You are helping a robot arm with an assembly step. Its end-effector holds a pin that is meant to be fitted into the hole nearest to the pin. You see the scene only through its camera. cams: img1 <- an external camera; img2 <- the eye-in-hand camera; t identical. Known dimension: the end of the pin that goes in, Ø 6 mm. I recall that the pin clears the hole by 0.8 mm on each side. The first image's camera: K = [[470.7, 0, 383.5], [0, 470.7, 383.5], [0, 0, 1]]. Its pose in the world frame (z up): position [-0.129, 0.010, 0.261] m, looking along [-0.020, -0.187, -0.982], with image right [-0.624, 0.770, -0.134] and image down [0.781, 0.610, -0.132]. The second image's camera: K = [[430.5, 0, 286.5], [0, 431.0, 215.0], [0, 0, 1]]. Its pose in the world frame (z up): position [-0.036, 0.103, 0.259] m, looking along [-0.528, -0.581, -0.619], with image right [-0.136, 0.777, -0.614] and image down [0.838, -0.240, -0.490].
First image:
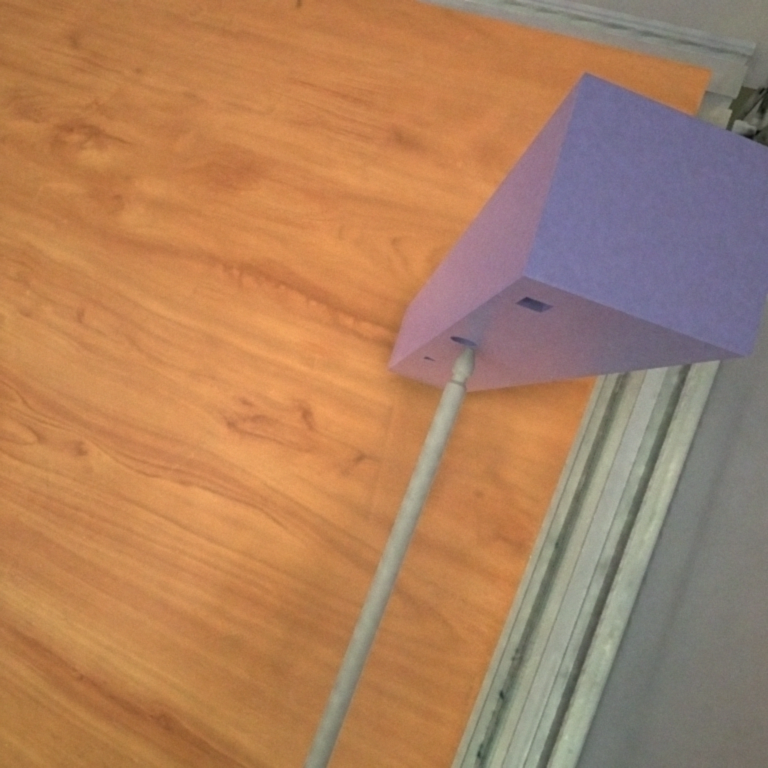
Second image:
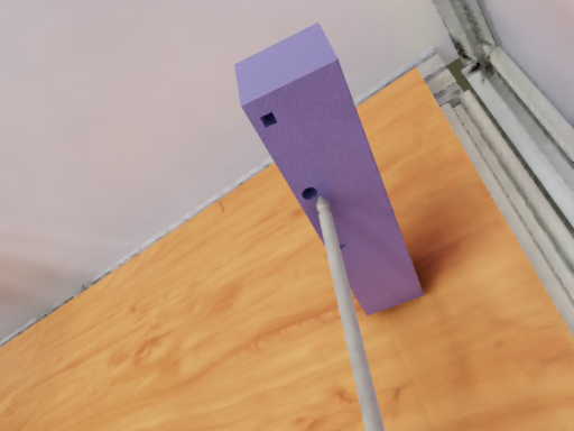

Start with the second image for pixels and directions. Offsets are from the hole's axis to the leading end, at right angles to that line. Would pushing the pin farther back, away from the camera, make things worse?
Yes
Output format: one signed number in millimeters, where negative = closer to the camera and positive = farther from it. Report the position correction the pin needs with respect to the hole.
-4.4
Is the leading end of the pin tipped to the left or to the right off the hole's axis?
Right
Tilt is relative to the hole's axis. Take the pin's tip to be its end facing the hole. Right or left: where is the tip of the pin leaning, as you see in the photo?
right
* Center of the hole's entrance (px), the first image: (463, 341)
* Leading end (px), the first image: (470, 348)
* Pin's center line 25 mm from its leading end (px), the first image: (440, 429)
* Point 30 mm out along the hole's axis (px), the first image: (431, 444)
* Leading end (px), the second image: (321, 197)
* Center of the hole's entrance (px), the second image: (309, 193)
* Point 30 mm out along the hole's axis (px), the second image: (322, 240)
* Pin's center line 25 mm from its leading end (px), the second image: (330, 236)
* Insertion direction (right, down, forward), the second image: [-0.15, -0.70, 0.70]
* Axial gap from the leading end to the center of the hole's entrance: 0.2 mm
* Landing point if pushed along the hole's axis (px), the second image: (321, 197)
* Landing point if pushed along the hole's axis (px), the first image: (471, 348)
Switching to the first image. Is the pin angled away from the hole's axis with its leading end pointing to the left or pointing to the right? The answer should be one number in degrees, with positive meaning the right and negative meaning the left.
3
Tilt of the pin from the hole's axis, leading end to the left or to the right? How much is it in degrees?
3° right
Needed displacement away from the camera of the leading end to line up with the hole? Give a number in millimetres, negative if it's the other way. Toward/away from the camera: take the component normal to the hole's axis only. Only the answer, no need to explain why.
-5.9
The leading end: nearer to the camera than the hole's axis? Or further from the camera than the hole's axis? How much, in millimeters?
5.9 mm further
